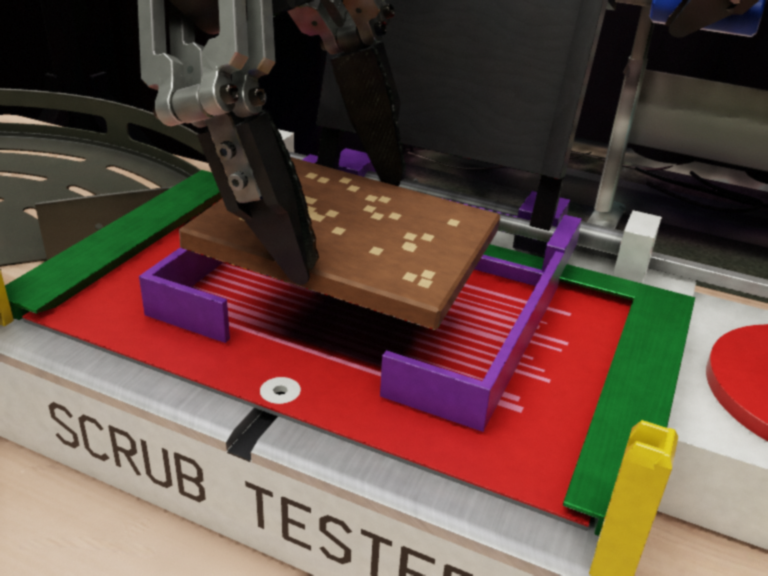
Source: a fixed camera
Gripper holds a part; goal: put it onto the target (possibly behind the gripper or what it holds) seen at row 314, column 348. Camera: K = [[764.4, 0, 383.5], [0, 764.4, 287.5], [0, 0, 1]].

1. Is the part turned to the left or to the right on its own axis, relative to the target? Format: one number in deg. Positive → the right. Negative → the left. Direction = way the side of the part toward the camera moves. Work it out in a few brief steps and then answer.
Across its leading end, its midline runs from [235, 206] to [470, 277]
Matched to the target, that would run from [238, 204] to [468, 280]
So it's rolled about 3° to the right
Answer: 3
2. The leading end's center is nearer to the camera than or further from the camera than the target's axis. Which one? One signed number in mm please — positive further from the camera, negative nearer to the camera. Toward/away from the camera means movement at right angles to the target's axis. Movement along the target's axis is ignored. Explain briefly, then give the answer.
Leading end at [347, 240], target at [348, 314]
Gap along the axis ≈ 39.9 mm
Pushed straight on, it lands at [345, 322]
Its miss has a component of 8.2 px nearer to the camera
Scale that way ≈ 1.35 px/mm
Offset = 8.2 / 1.35 = 6.1 mm
Answer: -6.1
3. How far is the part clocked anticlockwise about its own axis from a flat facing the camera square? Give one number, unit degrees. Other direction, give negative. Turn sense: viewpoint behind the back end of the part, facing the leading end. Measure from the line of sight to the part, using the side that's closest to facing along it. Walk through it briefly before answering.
Across its leading end, its midline runs from [235, 206] to [470, 277]
Square to the camera, that would run from [217, 228] to [475, 252]
So it's rolled about 22° clockwise
Answer: -22
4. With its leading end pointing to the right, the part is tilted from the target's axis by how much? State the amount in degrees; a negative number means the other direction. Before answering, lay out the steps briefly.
Leading end at [347, 240]
10 mm back along its center line: [349, 218]
If it were straight, that would be at [348, 218]
The difference has a component of 1.4 px to the right
At about 2.58 px/mm, that's 1.4 / 2.58 = 0.5 mm
Its back end leans asin(0.5 / 10) = 3° that way, so its leading end points to the left
Answer: -3
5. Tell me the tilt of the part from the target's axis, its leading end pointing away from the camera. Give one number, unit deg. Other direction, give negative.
1
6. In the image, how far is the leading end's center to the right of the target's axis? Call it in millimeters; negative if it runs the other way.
-1.1
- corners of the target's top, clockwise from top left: [36, 322], [224, 197], [632, 307], [560, 516]
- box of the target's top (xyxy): [36, 197, 632, 516]
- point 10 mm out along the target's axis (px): [348, 295]
